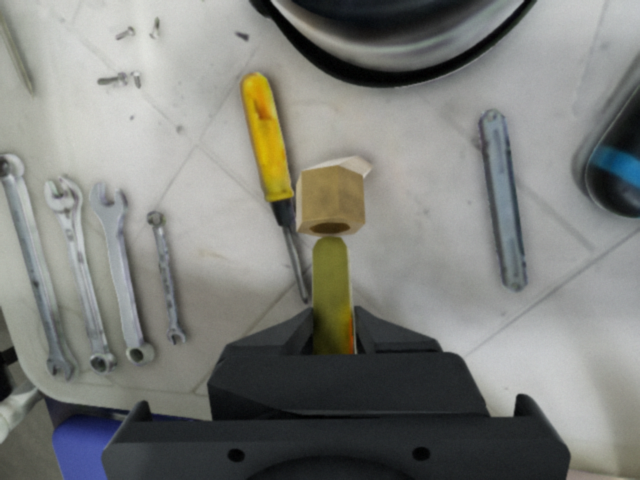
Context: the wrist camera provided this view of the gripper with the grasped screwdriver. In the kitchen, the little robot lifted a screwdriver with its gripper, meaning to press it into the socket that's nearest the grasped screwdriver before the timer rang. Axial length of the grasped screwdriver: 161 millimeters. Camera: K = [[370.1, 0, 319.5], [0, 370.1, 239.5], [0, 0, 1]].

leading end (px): (330,239)
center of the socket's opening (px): (329,228)
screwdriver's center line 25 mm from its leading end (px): (331,285)
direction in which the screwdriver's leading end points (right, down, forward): [-0.02, -0.94, 0.33]
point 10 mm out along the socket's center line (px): (330,247)
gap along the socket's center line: 5 mm
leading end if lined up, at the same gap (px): (330,237)
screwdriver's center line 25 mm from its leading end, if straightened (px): (331,286)
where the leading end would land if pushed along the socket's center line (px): (329,229)
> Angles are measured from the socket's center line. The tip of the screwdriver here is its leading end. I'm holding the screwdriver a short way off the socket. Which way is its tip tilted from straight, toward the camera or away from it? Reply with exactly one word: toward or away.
away
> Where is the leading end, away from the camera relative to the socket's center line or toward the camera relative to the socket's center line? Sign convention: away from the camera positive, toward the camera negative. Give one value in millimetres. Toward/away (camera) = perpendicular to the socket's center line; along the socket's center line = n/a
3
